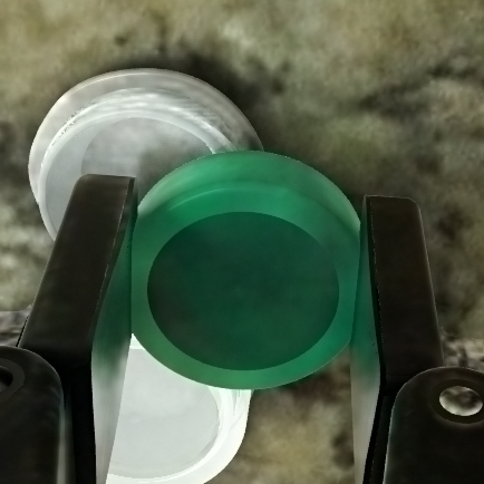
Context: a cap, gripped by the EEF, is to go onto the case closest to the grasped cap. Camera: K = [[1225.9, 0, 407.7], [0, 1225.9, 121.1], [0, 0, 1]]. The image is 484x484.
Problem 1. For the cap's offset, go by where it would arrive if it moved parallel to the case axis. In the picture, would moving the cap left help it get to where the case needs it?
Yes
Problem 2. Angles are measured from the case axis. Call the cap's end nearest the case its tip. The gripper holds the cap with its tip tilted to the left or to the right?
The tip is tilted to the left.
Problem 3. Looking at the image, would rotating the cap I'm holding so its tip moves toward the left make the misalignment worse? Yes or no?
Yes
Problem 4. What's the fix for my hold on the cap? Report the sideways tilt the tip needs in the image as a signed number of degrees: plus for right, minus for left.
3°
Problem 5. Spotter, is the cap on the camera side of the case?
No
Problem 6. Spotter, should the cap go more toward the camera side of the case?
Yes
